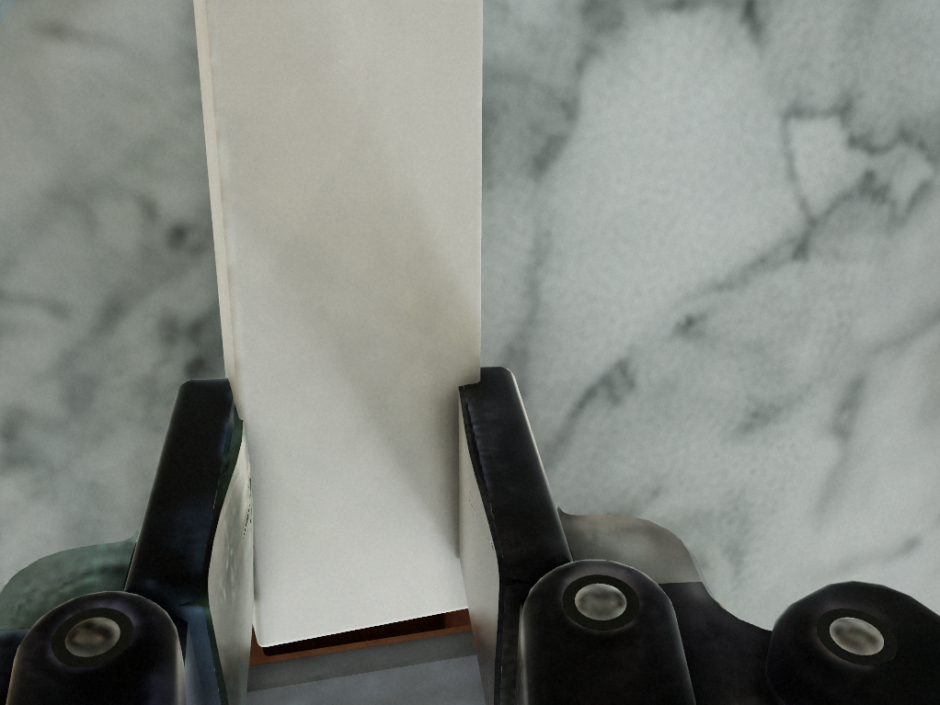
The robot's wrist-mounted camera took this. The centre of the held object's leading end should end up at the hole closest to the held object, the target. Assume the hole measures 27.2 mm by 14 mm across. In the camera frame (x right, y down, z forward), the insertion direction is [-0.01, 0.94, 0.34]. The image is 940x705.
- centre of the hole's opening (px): (360, 611)
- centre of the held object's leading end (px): (360, 598)
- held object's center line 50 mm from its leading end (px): (343, 195)
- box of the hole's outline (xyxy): [253, 570, 470, 656]
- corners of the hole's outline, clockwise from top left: (253, 597), (443, 570), (470, 624), (264, 656)
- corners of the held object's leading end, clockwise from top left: (243, 588), (447, 553), (480, 608), (258, 651)
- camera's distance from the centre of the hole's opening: 15.3 cm
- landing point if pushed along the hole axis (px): (362, 667)

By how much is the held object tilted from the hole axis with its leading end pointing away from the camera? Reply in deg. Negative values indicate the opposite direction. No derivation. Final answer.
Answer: 1

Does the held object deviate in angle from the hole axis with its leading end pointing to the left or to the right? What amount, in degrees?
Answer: right, 1°

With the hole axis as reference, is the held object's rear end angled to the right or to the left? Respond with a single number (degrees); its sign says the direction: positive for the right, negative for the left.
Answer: -1

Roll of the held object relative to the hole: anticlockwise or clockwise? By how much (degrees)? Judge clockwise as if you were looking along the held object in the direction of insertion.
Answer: anticlockwise, 3°

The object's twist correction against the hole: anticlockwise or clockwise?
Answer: The twist correction is clockwise.

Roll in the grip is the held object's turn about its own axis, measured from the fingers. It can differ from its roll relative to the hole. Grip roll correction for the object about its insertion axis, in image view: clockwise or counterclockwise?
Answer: clockwise

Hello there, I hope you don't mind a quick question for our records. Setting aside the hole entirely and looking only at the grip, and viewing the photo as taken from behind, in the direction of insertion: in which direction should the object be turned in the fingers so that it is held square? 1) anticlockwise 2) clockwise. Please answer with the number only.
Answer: 2

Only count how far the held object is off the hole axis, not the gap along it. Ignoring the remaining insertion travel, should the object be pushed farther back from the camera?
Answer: Yes.

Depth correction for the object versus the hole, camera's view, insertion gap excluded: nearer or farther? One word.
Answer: farther
